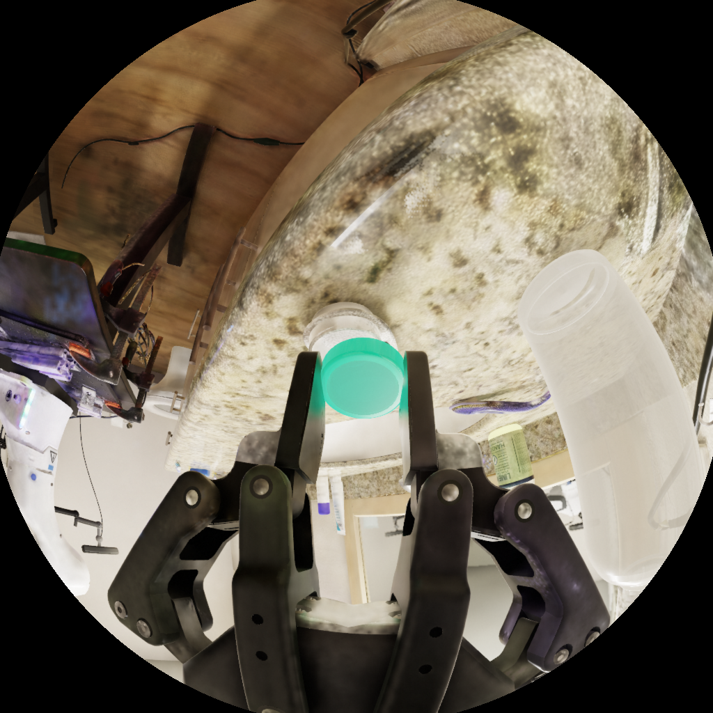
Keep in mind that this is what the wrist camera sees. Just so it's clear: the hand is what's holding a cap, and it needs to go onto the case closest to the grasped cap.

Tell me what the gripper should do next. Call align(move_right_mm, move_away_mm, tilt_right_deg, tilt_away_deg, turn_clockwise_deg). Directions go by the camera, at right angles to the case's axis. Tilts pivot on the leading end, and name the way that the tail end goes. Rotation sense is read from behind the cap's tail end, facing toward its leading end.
align(-5.6, -1.1, 8, 26, 0)
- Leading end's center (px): (363, 374)
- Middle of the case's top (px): (345, 350)
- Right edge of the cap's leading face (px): (406, 372)
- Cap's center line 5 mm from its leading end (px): (363, 383)
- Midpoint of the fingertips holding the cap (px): (363, 369)
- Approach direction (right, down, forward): [-0.10, -0.85, 0.51]
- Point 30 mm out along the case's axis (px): (353, 428)
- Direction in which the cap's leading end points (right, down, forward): [0.06, -0.56, 0.83]
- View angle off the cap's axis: 38.0 degrees
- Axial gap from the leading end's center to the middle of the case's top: 10.2 mm
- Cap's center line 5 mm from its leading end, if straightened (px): (365, 386)
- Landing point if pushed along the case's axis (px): (360, 350)
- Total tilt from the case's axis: 26.9 degrees
